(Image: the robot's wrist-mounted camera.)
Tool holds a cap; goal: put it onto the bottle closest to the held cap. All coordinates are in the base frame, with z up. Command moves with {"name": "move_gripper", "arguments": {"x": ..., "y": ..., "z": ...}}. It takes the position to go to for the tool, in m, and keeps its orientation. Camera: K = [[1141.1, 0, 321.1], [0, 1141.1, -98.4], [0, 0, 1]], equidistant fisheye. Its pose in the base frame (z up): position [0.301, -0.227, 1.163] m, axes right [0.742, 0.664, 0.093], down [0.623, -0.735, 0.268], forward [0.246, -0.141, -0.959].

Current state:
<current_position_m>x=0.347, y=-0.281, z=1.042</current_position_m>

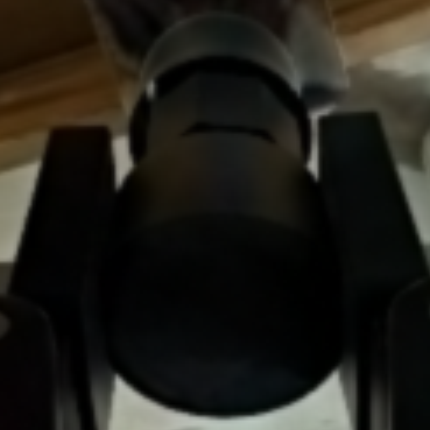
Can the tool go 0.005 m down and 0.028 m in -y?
{"name": "move_gripper", "arguments": {"x": 0.347, "y": -0.309, "z": 1.037}}
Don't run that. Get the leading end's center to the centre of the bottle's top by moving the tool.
{"name": "move_gripper", "arguments": {"x": 0.348, "y": -0.282, "z": 1.032}}
